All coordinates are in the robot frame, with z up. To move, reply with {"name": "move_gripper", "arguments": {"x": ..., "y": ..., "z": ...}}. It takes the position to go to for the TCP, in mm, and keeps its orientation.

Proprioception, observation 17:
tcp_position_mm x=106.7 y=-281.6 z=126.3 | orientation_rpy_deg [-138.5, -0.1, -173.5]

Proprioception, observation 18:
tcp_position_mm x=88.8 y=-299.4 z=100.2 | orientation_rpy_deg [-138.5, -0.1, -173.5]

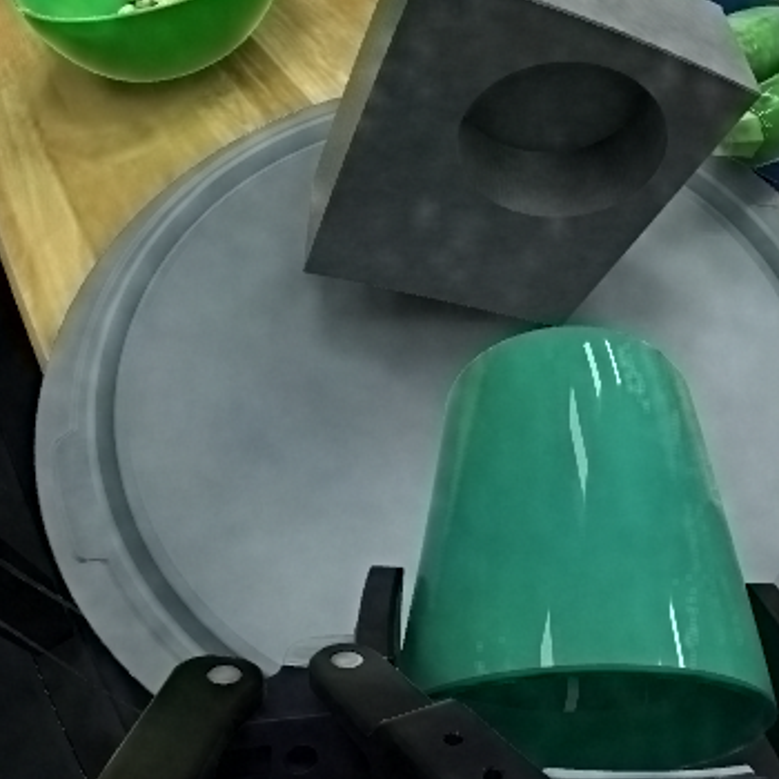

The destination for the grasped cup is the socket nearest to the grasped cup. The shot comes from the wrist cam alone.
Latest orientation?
[-138.5, -0.1, -173.5]
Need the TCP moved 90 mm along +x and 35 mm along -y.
{"name": "move_gripper", "arguments": {"x": 178.8, "y": -334.4, "z": 100.2}}
